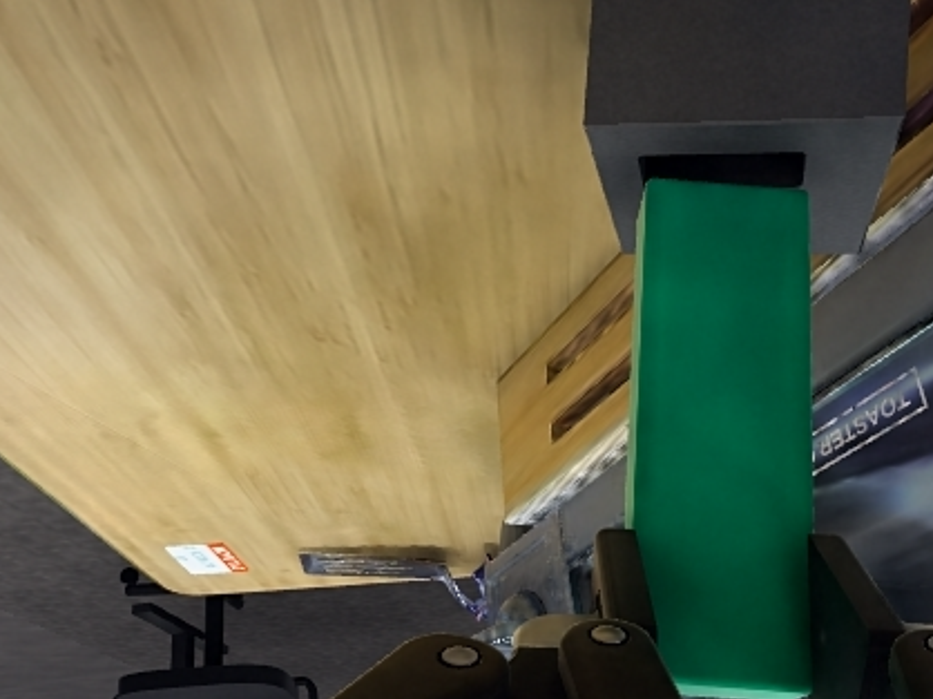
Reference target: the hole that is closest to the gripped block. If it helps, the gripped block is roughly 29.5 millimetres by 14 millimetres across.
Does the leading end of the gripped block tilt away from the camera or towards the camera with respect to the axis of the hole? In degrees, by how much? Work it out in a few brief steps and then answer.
If it were straight, the gripped block would be seen about 67° from end-on
It's seen about 56° from end-on
Its back end leans 67 - 56 = 11° towards the camera, so its leading end points away from the camera
So: 11 degrees away

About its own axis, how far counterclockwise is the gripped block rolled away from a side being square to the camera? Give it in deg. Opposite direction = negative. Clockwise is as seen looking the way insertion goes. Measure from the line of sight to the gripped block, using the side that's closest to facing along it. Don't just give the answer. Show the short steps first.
Across its leading end, its midline runs from (641, 197) to (799, 209)
Square to the camera, that would run from (640, 206) to (802, 199)
So it's rolled about 12° clockwise
So: -12

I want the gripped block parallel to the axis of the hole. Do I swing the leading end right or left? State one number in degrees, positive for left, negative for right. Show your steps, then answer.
Leading end at (720, 203)
50 mm back along its center line: (716, 456)
If it were straight, that would be at (704, 470)
The difference has a component of 11.0 px right
At about 5.76 px/mm, that's 11.0 / 5.76 = 1.9 mm
Its back end leans asin(1.9 / 50) = 2° that way, so its leading end points left
So: -2

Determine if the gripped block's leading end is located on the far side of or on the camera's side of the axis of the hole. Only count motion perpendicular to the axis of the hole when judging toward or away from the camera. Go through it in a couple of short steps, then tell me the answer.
Leading end at (720, 203), hole at (721, 171)
Gap along the axis ≈ 7.8 mm
Pushed straight in, it lands at (723, 162)
Its miss has a component of 8.8 px towards the camera
Scale that way ≈ 2.32 px/mm
Offset = 8.8 / 2.32 = 3.8 mm
So: Camera's side

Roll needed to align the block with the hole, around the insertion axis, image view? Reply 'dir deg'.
ccw 13
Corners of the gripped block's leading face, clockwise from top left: (647, 174), (811, 187), (789, 230), (636, 218)
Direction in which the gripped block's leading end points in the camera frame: [0.07, -0.96, 0.29]
